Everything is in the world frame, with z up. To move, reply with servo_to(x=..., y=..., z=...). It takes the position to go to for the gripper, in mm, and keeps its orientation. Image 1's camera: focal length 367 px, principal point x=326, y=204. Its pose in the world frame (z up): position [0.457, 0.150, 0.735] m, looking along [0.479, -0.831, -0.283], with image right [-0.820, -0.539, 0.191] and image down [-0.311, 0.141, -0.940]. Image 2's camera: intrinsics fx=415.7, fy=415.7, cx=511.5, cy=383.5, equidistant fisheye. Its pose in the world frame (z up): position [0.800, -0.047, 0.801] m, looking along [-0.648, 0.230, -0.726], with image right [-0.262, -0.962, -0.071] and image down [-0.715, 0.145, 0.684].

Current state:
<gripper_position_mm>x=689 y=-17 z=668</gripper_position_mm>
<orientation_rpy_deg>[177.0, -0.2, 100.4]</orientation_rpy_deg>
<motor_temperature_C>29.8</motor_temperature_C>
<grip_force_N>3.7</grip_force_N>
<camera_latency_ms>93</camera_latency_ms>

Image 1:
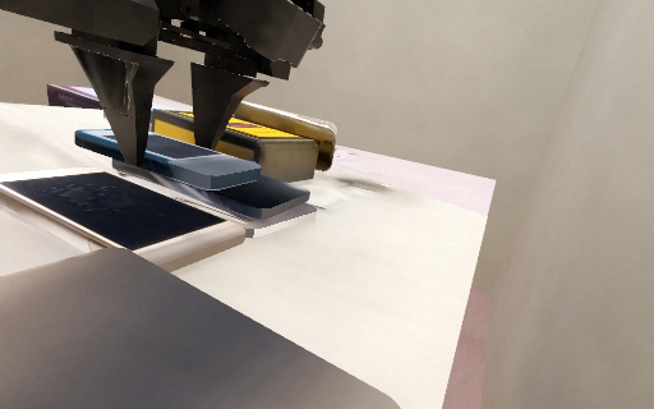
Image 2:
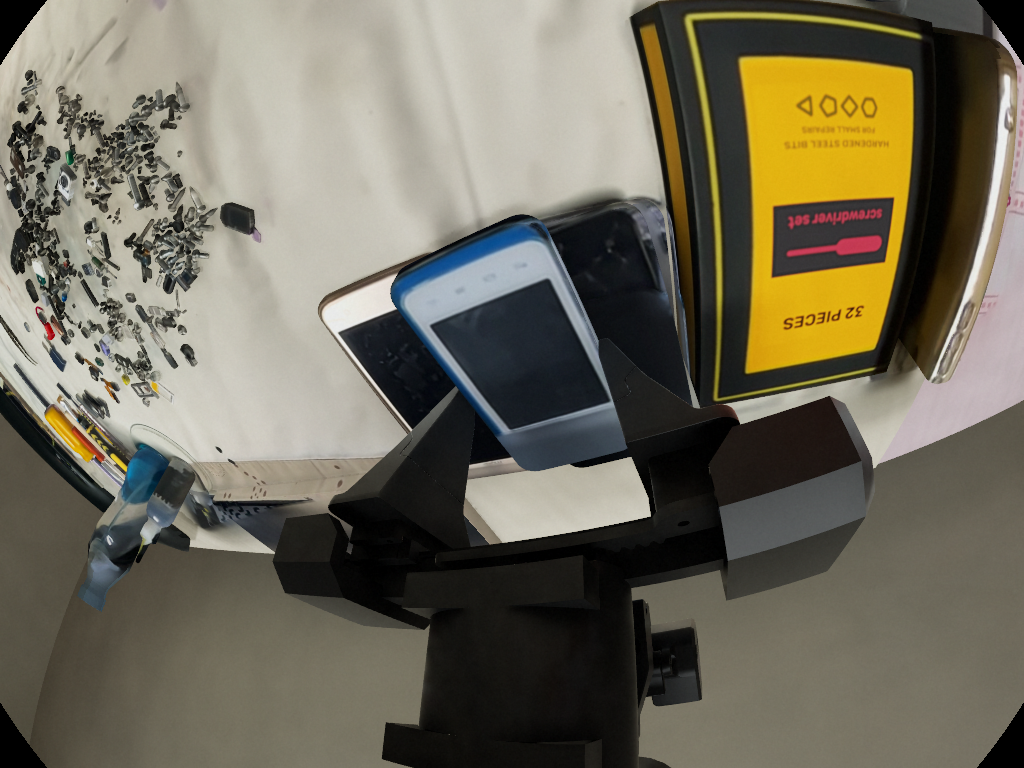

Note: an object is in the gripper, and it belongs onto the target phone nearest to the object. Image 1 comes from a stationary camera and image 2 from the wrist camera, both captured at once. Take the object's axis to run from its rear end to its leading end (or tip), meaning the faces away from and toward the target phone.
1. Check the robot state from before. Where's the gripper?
x=689 y=-17 z=668
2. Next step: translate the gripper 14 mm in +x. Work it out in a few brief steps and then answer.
Now at x=689 y=-17 z=668
Move by x=14 y=0 z=0
x: 689 + 14 = 703
y: -17 + 0 = -17
z: 668 + 0 = 668
Answer: servo_to(x=703, y=-17, z=668)
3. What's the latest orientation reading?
[177.0, -0.2, 100.4]
